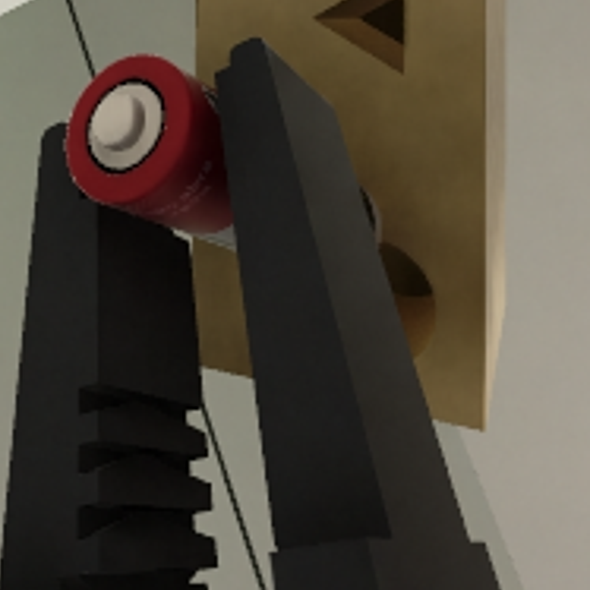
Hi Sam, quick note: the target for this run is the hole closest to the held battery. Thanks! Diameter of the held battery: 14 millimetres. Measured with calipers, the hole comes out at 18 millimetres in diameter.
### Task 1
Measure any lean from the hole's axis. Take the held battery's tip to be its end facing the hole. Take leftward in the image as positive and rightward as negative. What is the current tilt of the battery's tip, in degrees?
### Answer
-9.0°

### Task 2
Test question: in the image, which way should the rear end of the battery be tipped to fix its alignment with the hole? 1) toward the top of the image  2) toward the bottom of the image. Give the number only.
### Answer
2

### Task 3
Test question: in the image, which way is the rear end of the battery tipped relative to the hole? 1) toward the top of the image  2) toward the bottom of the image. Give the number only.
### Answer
1

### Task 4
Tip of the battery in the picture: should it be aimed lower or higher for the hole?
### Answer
higher

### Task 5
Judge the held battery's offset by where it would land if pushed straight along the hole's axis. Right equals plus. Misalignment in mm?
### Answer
-3.6 mm

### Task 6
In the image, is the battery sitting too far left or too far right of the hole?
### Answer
Left

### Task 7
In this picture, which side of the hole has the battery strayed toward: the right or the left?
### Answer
It has strayed toward the left.

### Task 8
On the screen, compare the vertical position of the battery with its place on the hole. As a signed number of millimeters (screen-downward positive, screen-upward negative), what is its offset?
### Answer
-11.1 mm
